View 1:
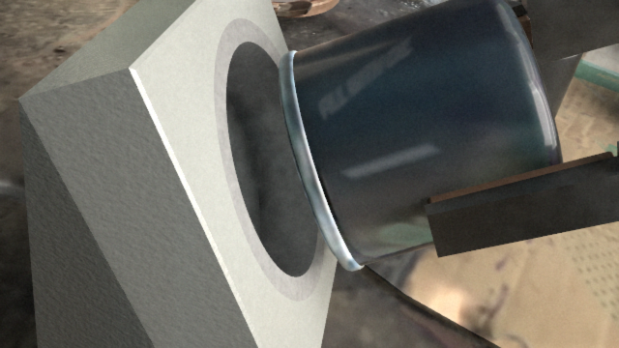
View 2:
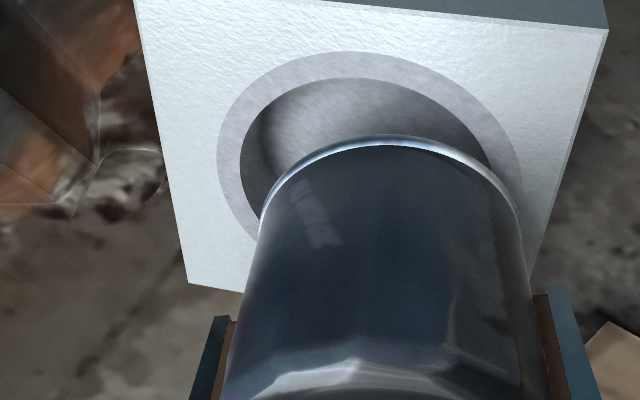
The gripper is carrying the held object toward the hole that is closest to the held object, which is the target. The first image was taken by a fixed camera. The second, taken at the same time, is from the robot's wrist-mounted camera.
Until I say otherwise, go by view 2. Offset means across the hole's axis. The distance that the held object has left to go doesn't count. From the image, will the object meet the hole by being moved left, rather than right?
Yes
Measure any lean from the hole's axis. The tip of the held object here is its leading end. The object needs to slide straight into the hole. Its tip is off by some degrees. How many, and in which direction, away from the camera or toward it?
3 degrees, away from the camera.
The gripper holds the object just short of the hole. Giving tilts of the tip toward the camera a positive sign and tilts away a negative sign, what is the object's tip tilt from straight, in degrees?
-3°
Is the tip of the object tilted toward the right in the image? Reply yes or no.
no
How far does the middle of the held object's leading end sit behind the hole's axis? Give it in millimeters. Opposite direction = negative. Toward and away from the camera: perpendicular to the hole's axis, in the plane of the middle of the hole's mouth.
7.2
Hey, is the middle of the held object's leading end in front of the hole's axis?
no
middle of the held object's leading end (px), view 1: [315, 163]
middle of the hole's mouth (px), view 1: [278, 158]
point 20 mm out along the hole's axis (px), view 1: [344, 143]
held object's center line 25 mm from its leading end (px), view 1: [395, 138]
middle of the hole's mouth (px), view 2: [362, 191]
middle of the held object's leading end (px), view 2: [387, 237]
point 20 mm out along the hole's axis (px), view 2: [347, 242]
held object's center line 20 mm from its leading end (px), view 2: [385, 293]
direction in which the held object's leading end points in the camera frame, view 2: [0.10, -0.63, 0.77]
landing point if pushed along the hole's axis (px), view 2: [391, 218]
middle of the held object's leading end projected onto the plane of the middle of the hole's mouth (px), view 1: [292, 168]
